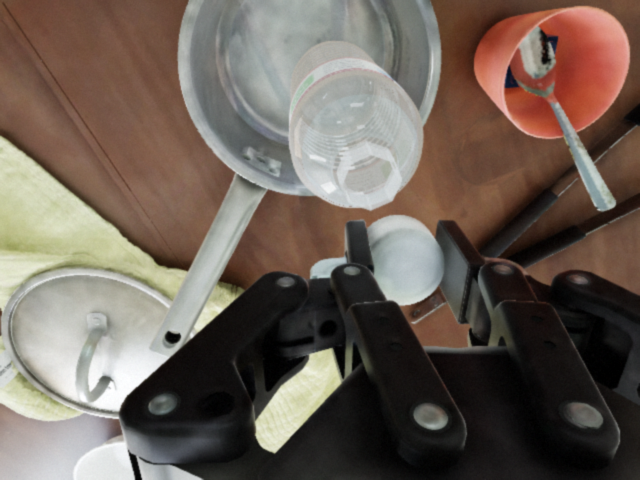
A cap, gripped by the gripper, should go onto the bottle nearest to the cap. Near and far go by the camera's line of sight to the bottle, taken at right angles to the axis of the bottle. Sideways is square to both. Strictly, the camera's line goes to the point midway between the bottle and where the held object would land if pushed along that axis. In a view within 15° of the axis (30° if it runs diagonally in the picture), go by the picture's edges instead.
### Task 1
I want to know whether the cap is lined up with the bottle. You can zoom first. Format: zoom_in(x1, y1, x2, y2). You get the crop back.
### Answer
zoom_in(240, 130, 470, 360)
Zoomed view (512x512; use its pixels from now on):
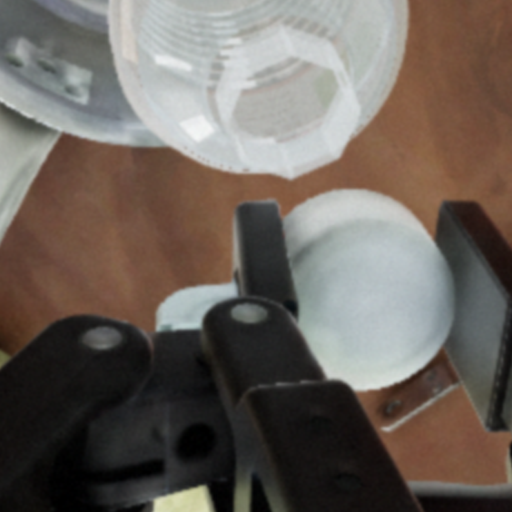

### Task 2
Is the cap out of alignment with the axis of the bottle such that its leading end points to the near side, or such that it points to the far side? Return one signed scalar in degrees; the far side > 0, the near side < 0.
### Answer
11

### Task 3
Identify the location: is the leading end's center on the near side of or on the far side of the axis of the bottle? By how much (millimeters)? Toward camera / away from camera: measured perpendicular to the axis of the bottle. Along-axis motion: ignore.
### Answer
23.6 mm to the far side

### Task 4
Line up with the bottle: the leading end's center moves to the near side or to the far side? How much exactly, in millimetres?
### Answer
23.6 mm to the near side

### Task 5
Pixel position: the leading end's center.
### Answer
[346, 272]

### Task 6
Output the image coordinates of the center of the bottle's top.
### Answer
[291, 116]

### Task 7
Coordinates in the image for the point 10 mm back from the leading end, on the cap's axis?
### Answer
[357, 293]

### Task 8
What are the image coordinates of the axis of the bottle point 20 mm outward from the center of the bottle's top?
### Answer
[310, 164]

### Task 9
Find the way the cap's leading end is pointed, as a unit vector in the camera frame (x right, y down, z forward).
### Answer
[-0.01, -0.33, 0.95]

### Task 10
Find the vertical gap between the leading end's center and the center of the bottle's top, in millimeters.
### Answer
16.7

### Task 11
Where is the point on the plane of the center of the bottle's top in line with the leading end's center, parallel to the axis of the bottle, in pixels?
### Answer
[329, 225]

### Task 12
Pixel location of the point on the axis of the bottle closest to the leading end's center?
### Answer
[306, 155]
